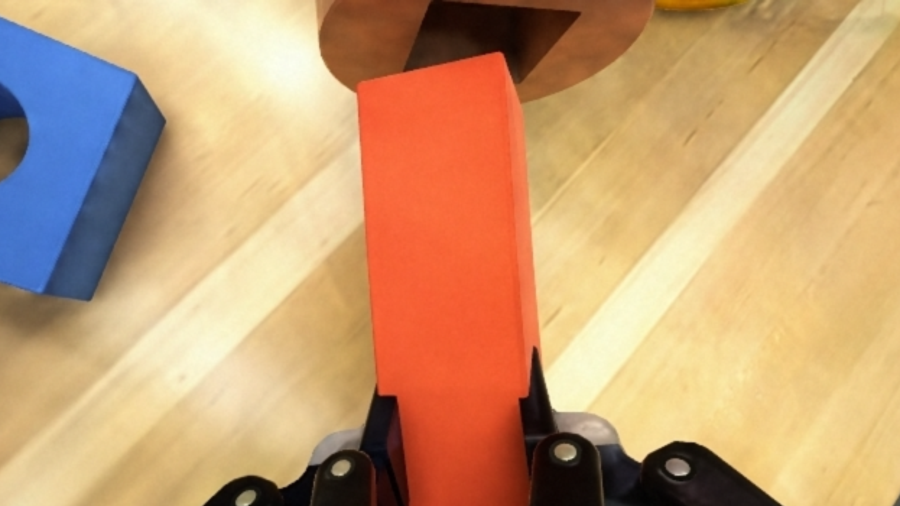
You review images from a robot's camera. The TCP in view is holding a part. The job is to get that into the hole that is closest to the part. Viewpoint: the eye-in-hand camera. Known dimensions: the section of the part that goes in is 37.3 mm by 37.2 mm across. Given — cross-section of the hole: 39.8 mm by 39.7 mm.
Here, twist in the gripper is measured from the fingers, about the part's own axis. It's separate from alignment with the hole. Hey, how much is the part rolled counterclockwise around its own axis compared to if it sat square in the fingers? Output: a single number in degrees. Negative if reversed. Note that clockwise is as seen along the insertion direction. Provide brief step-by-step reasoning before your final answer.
Across its leading end, its midline runs from (383, 109) to (514, 82)
Square in the fingers, that would run from (380, 106) to (515, 86)
So it's rolled about 8° counterclockwise
So: 8
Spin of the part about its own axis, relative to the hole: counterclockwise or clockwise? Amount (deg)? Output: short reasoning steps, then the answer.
Across its leading end, its midline runs from (383, 109) to (514, 82)
Matched to the hole, that would run from (378, 94) to (509, 99)
So it's rolled about 31° counterclockwise
So: counterclockwise, 31°
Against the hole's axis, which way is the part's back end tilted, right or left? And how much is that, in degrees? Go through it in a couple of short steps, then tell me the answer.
Leading end at (446, 96)
50 mm back along its center line: (460, 280)
If it were straight, that would be at (461, 280)
The difference has a component of 1.0 px left
At about 3.72 px/mm, that's 1.0 / 3.72 = 0.3 mm
Its back end leans asin(0.3 / 50) = 0° that way
So: 0°
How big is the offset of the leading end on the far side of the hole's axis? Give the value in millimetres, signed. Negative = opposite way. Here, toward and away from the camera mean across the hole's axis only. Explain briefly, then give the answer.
Leading end at (446, 96), hole at (482, 49)
Gap along the axis ≈ 13.7 mm
Pushed straight in, it lands at (442, 46)
Its miss has a component of 7.8 px towards the camera
Scale that way ≈ 1.88 px/mm
Offset = 7.8 / 1.88 = 4.1 mm
So: -4.1
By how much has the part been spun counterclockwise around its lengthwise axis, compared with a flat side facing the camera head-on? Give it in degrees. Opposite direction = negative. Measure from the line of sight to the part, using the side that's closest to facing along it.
13
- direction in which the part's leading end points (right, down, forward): [-0.08, -1.00, 0.02]
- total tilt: 0°
